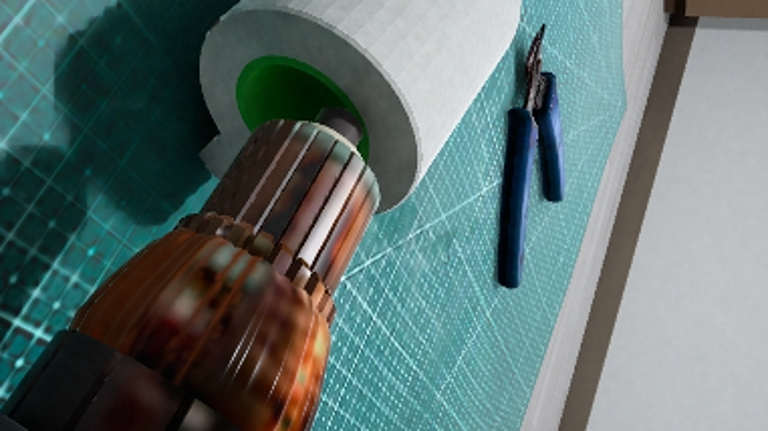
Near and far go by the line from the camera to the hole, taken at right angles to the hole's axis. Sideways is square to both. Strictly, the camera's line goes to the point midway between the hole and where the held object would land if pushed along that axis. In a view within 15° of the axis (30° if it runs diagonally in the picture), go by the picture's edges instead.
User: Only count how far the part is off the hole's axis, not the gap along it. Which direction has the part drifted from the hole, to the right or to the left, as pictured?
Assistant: It has drifted to the right.
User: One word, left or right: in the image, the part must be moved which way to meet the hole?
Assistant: left
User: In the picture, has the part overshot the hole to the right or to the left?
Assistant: It has overshot to the right.
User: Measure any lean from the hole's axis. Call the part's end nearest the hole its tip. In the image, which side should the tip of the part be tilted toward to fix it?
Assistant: Right
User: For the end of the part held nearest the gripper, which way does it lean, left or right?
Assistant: right
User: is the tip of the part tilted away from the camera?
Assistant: no
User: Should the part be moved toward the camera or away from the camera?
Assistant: away from the camera
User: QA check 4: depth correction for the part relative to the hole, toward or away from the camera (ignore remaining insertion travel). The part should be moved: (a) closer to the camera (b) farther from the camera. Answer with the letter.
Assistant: b
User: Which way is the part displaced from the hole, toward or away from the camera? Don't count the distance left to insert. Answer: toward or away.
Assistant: toward
